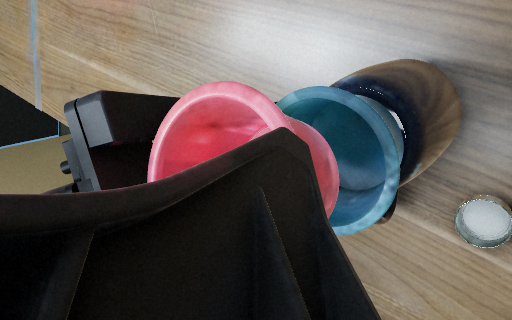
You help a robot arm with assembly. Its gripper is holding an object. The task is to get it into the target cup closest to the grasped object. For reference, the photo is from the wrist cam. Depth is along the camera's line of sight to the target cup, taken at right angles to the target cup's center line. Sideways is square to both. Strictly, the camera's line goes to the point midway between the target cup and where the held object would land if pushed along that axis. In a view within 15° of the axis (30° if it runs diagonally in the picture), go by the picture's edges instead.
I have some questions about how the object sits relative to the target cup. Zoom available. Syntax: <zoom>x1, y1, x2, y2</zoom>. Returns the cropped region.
<zoom>160, 30, 420, 290</zoom>
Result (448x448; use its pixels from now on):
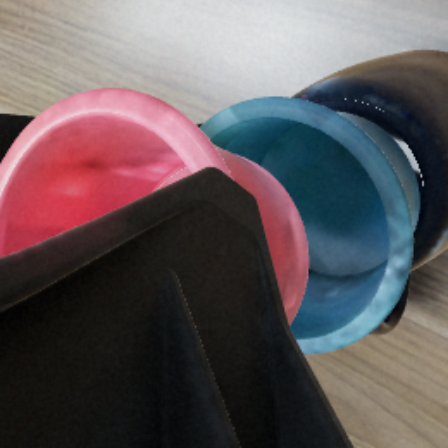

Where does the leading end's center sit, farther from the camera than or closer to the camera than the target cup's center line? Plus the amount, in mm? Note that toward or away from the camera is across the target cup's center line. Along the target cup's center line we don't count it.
Farther, 1.9 mm

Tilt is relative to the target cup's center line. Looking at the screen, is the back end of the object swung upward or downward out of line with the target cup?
upward

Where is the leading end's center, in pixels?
(213, 258)

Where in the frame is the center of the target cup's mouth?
(274, 232)

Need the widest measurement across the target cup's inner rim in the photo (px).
230 px

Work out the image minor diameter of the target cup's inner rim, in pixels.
200 px

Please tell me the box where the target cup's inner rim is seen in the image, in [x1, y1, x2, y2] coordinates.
[178, 118, 388, 339]

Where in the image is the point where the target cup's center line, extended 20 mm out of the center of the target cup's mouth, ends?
(241, 252)

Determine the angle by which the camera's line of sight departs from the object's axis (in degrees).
32°

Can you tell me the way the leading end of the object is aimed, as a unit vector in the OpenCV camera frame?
[0.59, 0.00, 0.81]

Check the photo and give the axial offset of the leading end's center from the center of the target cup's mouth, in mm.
29.4 mm

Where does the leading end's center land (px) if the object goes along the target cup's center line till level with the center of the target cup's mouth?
(265, 228)

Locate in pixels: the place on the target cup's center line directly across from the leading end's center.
(223, 262)
